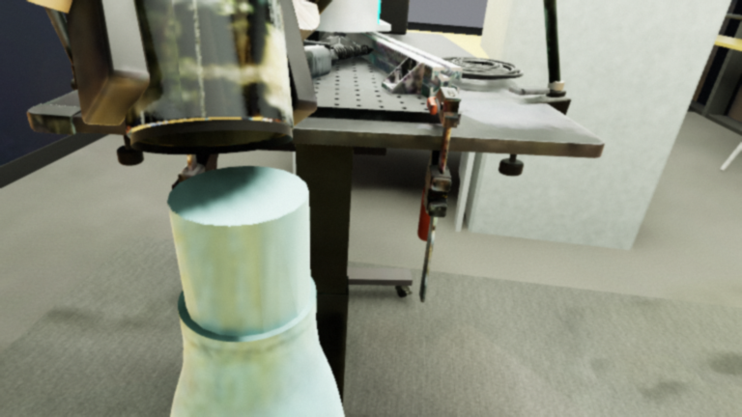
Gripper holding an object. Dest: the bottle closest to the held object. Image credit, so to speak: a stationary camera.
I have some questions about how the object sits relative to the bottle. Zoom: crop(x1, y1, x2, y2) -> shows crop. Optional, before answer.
crop(90, 0, 460, 370)
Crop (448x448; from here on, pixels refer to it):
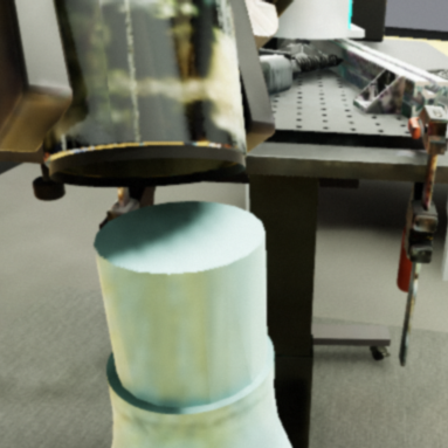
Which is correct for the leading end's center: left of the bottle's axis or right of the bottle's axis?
Left
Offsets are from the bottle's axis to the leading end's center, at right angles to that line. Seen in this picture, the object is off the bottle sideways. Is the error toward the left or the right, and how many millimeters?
Toward the left, 4.5 mm
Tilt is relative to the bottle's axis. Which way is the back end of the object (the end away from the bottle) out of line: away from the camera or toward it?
Away from the camera
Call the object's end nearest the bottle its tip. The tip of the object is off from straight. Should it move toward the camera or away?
away
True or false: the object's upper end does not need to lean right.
false
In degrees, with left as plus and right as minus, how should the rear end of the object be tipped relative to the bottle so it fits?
-2°
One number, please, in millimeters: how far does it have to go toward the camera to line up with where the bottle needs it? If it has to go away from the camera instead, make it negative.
+7.8 mm
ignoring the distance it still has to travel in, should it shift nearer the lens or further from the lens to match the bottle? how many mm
nearer the lens, 7.8 mm
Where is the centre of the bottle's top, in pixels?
(182, 231)
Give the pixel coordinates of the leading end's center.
(153, 176)
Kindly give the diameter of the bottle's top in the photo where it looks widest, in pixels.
172 px
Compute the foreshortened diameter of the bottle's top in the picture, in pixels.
72 px
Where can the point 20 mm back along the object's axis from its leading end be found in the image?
(141, 74)
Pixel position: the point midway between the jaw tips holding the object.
(149, 145)
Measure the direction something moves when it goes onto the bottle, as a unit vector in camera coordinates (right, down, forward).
[-0.07, 0.88, 0.47]
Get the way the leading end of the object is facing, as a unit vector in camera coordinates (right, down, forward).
[0.11, 0.99, 0.02]
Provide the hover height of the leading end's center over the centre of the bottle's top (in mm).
8.8 mm
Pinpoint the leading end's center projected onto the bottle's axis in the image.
(178, 189)
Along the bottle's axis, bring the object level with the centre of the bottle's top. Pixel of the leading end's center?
(157, 216)
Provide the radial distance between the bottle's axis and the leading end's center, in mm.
9.0 mm
